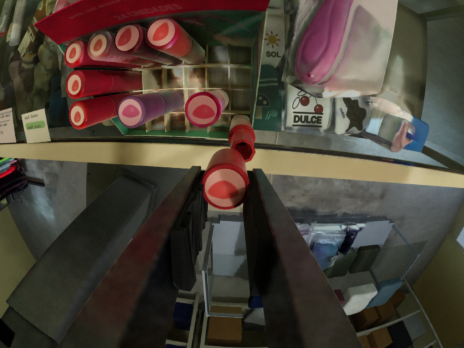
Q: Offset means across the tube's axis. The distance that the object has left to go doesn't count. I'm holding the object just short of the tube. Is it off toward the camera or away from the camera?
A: It's off away from the camera.
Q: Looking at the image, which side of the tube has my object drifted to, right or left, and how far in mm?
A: Left, 7.1 mm
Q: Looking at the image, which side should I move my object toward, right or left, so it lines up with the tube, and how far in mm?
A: Right, 7.1 mm
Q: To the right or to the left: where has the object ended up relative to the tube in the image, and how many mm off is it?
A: To the left, 7.1 mm
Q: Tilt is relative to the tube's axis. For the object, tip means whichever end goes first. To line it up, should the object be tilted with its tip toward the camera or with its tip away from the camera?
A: Tilt it 7° with its tip toward the camera.
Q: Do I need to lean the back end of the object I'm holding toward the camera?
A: No.
